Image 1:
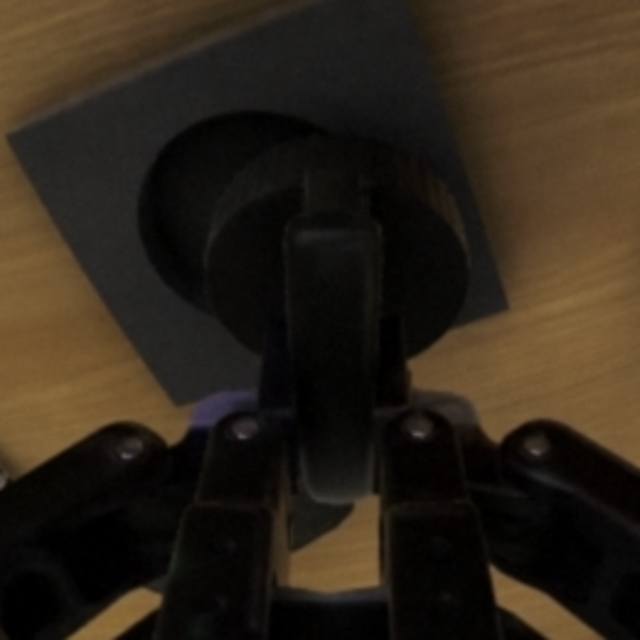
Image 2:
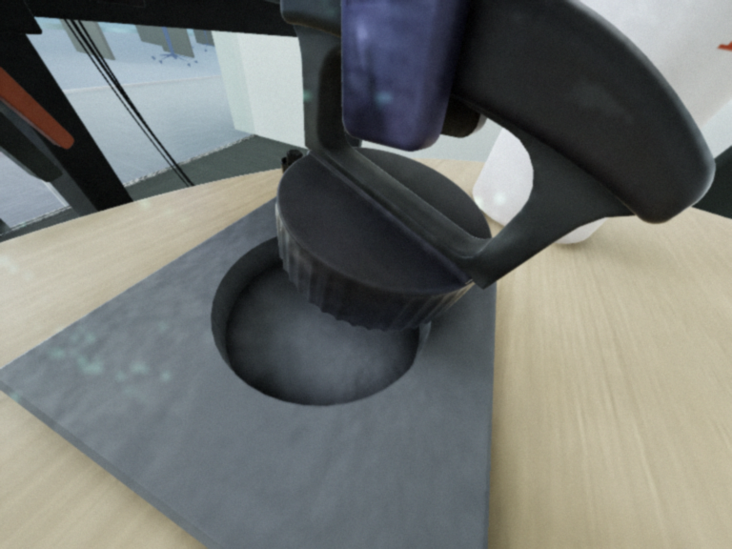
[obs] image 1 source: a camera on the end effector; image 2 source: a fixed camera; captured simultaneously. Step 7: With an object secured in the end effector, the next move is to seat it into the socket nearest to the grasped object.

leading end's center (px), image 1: (336, 239)
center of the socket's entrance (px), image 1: (258, 229)
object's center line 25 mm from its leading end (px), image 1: (336, 302)
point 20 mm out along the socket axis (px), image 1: (250, 266)
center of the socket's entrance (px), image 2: (329, 290)
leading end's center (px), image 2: (374, 247)
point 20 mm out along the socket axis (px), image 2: (330, 246)
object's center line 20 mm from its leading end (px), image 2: (390, 203)
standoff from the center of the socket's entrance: 7.7 mm
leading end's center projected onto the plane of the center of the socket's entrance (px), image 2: (371, 261)
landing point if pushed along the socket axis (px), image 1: (336, 226)

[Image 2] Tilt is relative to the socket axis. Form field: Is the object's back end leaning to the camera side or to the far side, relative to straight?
The back end leans 6° to the camera side.

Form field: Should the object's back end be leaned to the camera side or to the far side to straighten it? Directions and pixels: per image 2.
The back end should be leaned 6° to the far side.

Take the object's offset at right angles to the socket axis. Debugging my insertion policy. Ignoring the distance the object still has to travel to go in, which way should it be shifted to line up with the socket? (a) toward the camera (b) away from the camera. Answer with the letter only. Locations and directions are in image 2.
a
